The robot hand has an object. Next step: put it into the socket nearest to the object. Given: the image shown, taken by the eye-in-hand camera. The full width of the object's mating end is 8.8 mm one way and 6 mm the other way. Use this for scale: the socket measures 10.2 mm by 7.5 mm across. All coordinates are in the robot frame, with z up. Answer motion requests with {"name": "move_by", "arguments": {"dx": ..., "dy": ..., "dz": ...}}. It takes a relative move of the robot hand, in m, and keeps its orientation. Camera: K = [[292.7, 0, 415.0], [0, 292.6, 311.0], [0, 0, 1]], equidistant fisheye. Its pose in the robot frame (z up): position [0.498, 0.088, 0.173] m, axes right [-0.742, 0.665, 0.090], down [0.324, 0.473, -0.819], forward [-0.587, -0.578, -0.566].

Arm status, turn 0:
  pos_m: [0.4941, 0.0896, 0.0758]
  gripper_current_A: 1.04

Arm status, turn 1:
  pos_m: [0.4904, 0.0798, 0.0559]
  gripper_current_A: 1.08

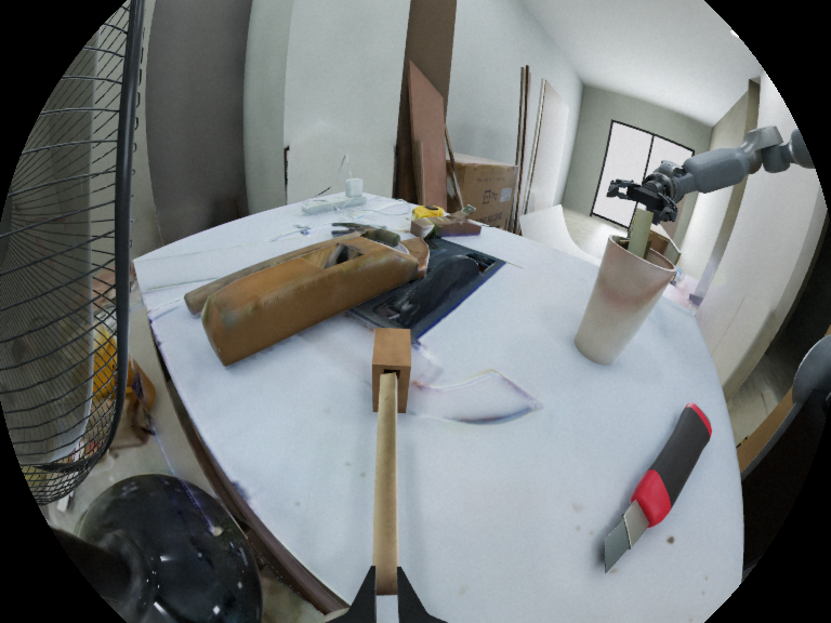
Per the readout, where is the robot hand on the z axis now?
0.0559 m

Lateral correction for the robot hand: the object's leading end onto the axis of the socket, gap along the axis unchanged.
{"name": "move_by", "arguments": {"dx": -0.0012, "dy": 0.0010, "dz": -0.0096}}
